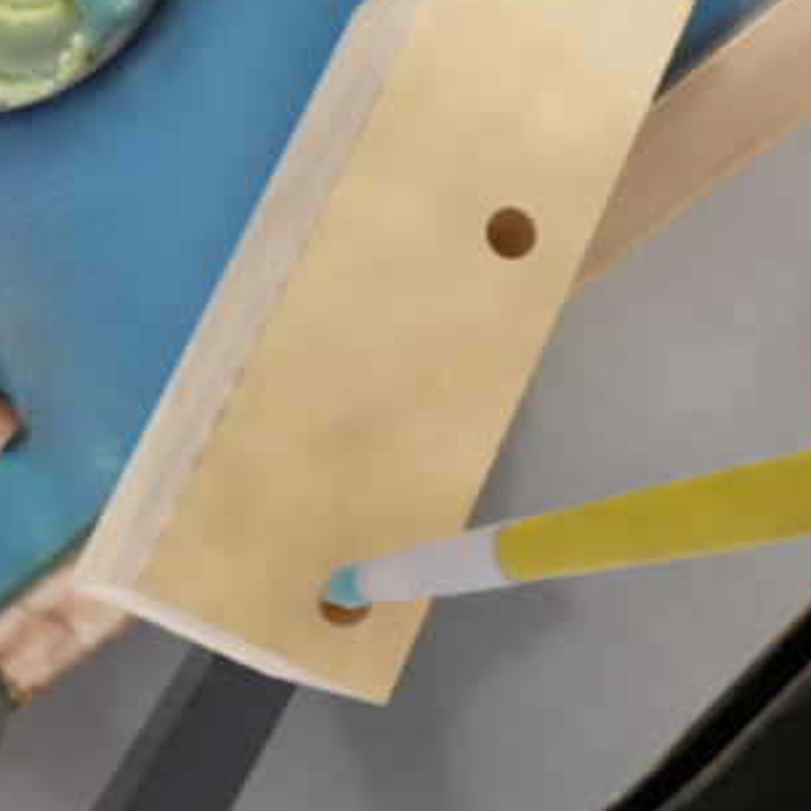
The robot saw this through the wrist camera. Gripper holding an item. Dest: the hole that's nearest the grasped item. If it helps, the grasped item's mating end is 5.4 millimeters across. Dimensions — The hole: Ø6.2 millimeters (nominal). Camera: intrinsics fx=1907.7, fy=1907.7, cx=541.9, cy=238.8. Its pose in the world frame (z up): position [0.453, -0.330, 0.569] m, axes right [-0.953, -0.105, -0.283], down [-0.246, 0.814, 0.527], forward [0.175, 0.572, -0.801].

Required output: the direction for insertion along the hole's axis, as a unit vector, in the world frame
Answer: [0.45, 0.69, -0.56]
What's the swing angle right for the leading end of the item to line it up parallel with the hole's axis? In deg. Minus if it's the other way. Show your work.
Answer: Leading end at x=329, y=589
50 mm back along its center line: x=554, y=543
If it were straight, that would be at x=478, y=597
The difference has a component of 78.5 px right
At about 11.73 px/mm, that's 78.5 / 11.73 = 6.7 mm
Its rear end leans asin(6.7 / 50) = 8° that way, so its leading end points left
Answer: 8
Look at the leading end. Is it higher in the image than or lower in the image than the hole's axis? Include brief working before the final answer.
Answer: Leading end at x=329, y=589, hole at x=345, y=598
Gap along the axis ≈ 11.3 mm
Pushed straight in, it lands at x=304, y=588
Its miss has a component of 10.7 px up in the image
Scale that way ≈ 9.27 px/mm
Offset = 10.7 / 9.27 = 1.2 mm
Answer: higher
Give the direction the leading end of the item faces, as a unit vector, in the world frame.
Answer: [0.53, 0.73, -0.43]
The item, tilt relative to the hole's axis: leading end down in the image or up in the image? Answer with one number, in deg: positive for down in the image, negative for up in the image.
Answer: 5
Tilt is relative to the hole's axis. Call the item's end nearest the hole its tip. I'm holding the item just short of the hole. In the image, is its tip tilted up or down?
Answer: Down
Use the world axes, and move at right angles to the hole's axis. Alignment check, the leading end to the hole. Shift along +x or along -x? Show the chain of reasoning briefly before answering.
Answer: Move right ≈ 4.6 mm, along [-0.85, 0.14, -0.51]
Move down in the image ≈ 1.2 mm, along [-0.27, 0.71, 0.65]
x: 4.6 × -0.85 + 1.2 × -0.27 = -4.2 mm
Answer: -x
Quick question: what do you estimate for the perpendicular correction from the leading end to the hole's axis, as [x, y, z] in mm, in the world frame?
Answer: [-4.2, 1.5, -1.6]
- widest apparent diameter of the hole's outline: 58 px
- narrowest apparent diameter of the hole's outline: 54 px
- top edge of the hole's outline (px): x=345, y=569
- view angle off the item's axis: 22°
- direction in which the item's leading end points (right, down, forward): [-0.46, 0.23, 0.86]
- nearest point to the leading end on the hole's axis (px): x=372, y=600
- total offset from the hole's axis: 4.8 mm
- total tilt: 9°
